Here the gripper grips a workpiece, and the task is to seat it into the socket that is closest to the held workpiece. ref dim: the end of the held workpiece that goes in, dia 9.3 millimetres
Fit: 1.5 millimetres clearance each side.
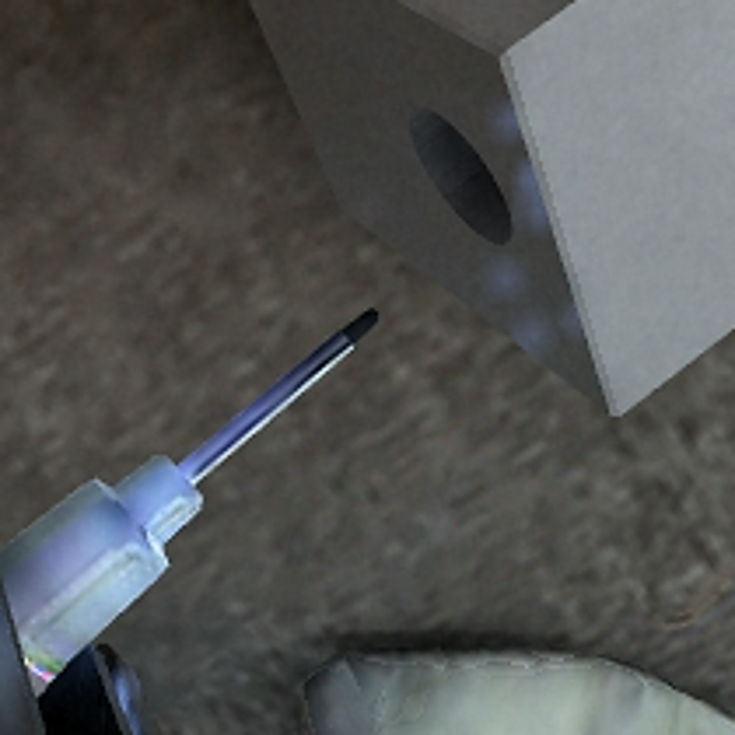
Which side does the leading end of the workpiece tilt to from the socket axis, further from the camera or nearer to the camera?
Nearer
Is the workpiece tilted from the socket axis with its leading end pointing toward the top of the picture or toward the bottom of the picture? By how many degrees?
Up, 4°
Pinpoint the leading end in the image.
[378, 311]
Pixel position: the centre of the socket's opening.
[459, 176]
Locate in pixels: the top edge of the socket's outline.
[411, 109]
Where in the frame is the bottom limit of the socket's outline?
[507, 243]
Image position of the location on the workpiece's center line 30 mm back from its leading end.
[69, 574]
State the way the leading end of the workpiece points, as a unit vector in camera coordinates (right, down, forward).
[0.76, -0.65, 0.09]
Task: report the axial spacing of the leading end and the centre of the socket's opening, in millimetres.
11.2 mm
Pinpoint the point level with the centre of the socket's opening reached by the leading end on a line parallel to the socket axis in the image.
[494, 226]
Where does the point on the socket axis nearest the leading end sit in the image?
[342, 261]
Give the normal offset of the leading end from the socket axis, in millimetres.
4.6 mm
